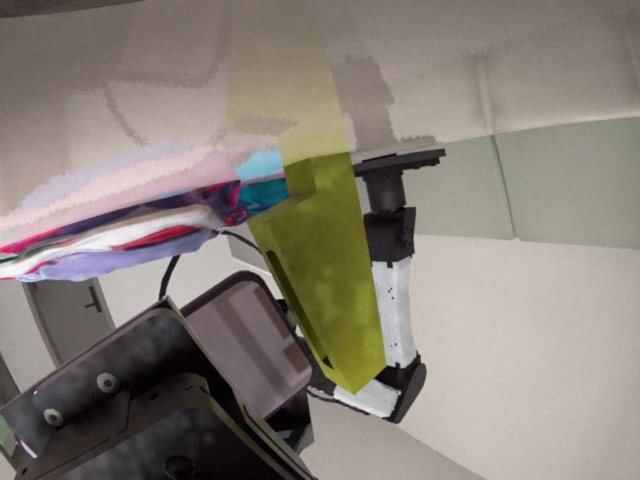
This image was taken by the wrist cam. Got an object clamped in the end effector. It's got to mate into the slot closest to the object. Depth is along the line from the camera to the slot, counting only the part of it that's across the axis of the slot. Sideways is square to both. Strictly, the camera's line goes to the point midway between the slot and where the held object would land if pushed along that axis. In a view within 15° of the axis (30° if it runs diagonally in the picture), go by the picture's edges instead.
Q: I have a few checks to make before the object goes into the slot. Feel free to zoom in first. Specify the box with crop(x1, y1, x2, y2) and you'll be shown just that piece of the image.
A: crop(150, 150, 410, 410)
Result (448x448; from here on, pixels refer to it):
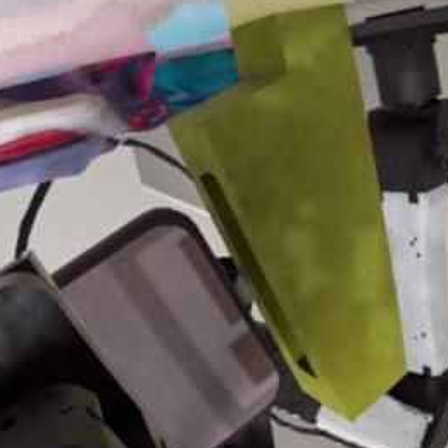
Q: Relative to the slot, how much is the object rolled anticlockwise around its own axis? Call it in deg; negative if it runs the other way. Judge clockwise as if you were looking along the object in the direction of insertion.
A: 2
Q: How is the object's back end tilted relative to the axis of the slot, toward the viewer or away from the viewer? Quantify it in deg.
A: 2° away
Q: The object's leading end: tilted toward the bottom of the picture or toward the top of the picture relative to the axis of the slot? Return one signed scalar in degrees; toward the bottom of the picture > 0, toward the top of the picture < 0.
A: -2
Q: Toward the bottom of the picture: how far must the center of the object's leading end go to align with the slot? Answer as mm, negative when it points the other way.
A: 0
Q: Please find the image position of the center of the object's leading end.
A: (238, 299)
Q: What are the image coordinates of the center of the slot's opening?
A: (260, 284)
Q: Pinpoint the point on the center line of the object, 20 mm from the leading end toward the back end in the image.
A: (186, 337)
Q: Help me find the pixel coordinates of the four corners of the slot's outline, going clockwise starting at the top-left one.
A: (196, 170), (215, 174), (318, 381), (296, 366)
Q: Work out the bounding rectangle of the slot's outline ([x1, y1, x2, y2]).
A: [196, 170, 318, 381]
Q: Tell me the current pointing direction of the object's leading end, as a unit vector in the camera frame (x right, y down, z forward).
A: [0.75, -0.51, 0.42]
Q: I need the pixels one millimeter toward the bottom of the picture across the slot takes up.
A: 3.2
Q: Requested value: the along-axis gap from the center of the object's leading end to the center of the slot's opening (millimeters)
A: 9
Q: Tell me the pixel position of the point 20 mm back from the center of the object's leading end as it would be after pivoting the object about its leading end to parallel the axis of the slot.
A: (185, 335)
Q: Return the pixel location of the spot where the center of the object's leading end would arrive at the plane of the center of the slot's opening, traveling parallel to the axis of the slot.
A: (260, 283)
